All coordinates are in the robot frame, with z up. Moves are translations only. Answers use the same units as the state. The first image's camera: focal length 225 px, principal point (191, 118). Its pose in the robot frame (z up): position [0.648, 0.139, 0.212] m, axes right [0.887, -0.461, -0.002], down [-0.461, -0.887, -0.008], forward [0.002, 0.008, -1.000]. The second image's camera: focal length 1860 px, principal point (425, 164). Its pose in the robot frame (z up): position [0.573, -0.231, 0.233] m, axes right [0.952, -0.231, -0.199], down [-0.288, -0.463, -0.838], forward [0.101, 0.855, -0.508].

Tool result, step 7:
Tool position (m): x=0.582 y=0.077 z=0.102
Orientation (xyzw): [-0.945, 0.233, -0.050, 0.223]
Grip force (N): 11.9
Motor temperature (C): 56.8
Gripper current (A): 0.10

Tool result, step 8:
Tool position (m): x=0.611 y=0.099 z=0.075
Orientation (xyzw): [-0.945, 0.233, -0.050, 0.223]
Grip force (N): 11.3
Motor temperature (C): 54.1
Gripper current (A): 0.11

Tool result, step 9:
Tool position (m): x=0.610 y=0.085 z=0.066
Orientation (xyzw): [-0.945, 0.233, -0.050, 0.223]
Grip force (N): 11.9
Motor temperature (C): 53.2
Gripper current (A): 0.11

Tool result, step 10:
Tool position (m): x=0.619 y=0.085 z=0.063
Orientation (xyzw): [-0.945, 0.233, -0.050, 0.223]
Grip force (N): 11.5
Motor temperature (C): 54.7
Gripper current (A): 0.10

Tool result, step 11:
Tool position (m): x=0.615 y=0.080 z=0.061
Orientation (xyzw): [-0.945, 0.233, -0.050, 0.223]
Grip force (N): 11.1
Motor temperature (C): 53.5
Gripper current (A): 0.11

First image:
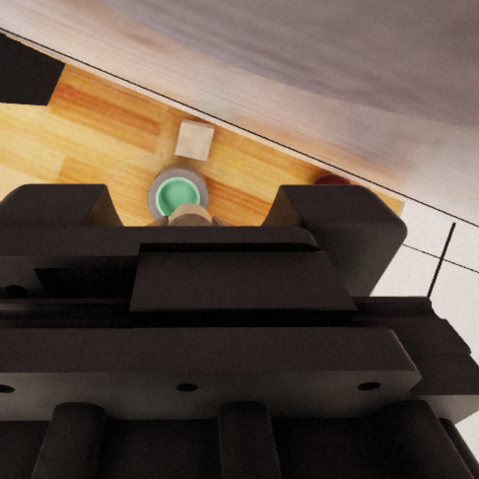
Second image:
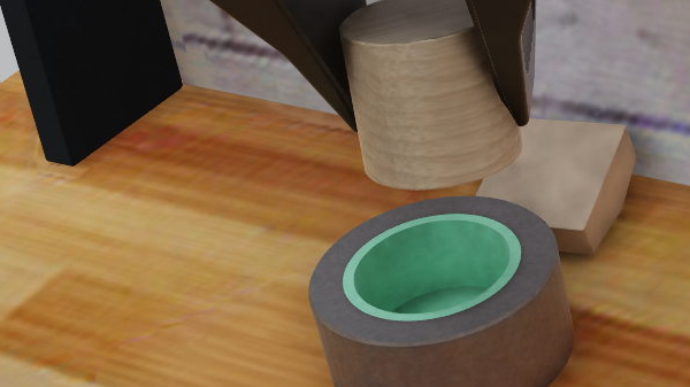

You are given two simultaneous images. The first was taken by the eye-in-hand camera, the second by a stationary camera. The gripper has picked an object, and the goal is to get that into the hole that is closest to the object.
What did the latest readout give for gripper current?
0.11 A
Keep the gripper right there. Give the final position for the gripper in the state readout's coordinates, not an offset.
x=0.615 y=0.080 z=0.061
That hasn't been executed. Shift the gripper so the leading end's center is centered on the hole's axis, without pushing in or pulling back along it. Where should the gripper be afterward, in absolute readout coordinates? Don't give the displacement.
x=0.609 y=0.092 z=0.061
